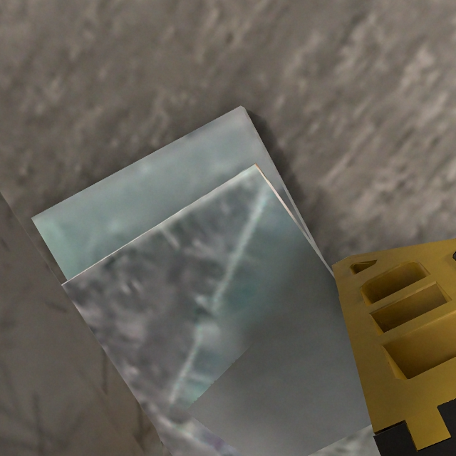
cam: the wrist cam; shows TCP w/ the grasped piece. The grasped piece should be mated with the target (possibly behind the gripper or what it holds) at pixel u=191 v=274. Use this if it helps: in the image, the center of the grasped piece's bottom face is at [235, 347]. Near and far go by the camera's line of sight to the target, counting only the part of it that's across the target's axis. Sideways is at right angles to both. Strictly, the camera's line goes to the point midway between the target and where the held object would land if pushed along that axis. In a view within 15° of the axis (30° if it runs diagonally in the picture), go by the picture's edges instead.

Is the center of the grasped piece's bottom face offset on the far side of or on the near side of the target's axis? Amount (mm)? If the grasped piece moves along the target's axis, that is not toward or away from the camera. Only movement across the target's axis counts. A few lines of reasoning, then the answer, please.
Leading end at [235, 347], target at [191, 274]
Gap along the axis ≈ 13.1 mm
Pushed straight on, it lands at [239, 327]
Its miss has a component of 32.1 px to the far side
Scale that way ≈ 3.4 px/mm
Offset = 32.1 / 3.4 = 9.4 mm
=> 9.4 mm to the far side
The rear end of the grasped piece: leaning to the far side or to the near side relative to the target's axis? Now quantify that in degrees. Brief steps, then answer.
If it were straight, the grasped piece would be seen about 25° from end-on
It's seen about 32° from end-on
Its rear end leans 32 - 25 = 7° to the far side, so its leading end points to the near side
=> 7 degrees to the far side
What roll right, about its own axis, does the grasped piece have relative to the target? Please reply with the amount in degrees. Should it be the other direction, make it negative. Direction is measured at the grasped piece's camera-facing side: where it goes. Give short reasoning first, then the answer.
Across its leading end, its midline runs from [136, 397] to [350, 288]
Matched to the target, that would run from [132, 391] to [355, 296]
So it's rolled about 4° left
=> -4
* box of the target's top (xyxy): [28, 99, 359, 425]
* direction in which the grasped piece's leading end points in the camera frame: [0.14, -0.31, 0.94]
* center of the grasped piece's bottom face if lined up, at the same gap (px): [182, 288]
